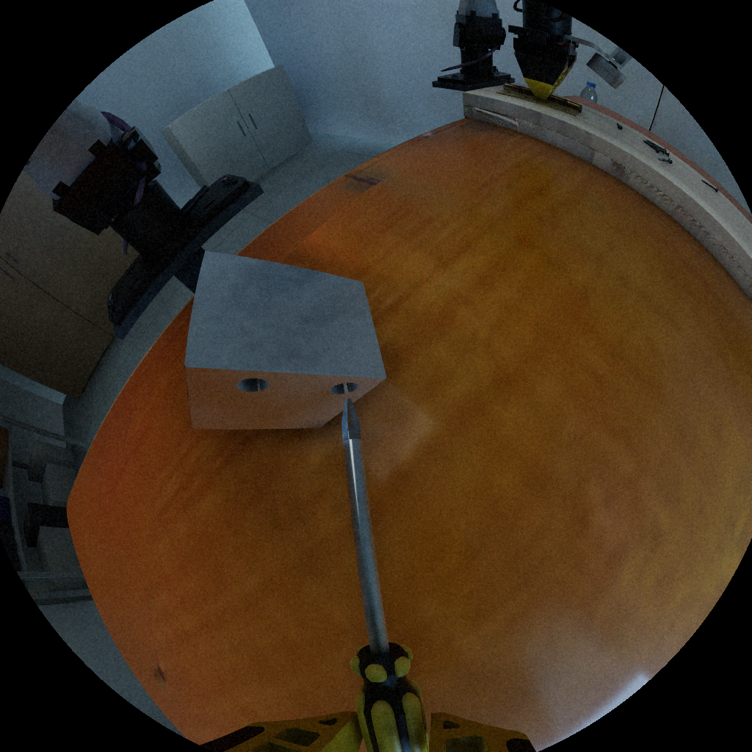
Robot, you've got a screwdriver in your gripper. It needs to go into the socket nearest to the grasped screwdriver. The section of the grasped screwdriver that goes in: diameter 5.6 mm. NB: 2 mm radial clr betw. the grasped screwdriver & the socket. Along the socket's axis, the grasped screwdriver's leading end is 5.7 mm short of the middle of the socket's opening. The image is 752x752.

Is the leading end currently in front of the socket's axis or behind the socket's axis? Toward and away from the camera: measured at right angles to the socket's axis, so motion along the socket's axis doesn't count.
In front
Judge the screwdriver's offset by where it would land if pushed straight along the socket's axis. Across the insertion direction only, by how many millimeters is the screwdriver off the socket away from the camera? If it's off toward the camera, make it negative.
-5.3 mm
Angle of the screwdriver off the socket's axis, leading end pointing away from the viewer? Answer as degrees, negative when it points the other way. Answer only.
0
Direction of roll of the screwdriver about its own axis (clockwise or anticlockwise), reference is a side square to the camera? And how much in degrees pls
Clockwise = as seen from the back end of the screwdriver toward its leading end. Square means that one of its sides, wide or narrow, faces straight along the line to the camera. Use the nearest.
Clockwise, 29°
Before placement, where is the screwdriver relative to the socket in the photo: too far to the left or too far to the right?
It's too far to the right.
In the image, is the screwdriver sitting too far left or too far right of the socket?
Right
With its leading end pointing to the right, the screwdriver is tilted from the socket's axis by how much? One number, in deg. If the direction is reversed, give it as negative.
5
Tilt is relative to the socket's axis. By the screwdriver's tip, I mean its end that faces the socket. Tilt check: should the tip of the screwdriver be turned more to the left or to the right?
left
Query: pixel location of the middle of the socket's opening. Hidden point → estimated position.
(344, 388)
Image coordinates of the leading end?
(348, 399)
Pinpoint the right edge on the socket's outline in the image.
(358, 386)
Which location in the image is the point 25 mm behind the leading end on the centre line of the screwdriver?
(356, 481)
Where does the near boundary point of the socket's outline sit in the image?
(343, 383)
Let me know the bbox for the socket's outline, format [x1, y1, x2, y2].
[329, 382, 358, 394]
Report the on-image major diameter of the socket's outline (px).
29 px
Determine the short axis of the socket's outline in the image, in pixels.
10 px
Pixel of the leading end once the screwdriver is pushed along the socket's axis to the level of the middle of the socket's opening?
(345, 382)
